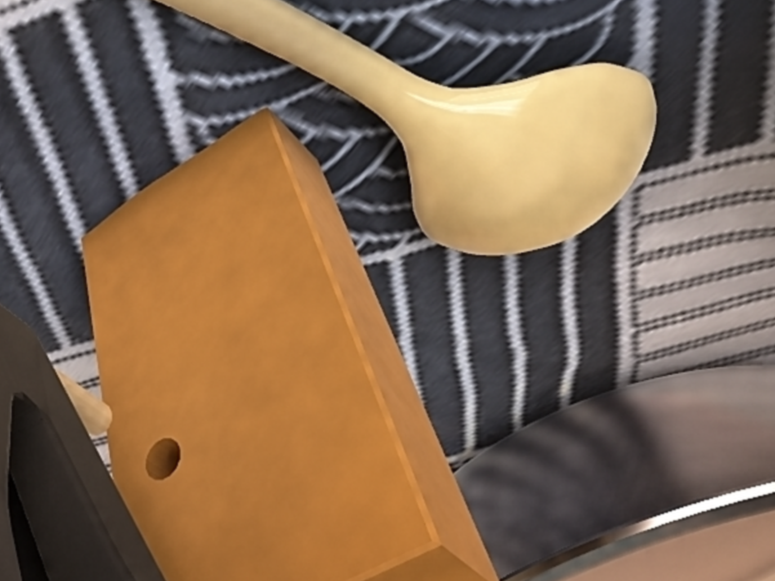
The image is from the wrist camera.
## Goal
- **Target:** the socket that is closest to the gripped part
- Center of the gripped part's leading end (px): (100, 421)
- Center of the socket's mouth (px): (162, 458)
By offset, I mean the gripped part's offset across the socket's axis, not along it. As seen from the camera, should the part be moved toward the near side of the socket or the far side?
far
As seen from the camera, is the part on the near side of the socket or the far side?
near
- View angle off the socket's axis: 44°
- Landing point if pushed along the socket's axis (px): (169, 467)
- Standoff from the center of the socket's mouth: 14.8 mm
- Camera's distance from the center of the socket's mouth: 14.5 cm
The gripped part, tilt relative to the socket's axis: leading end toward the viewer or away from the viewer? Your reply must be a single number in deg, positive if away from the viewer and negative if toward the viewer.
5
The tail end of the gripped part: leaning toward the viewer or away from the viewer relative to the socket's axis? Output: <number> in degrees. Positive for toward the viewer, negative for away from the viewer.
5
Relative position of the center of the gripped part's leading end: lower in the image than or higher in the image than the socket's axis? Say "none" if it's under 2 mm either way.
none
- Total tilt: 5°
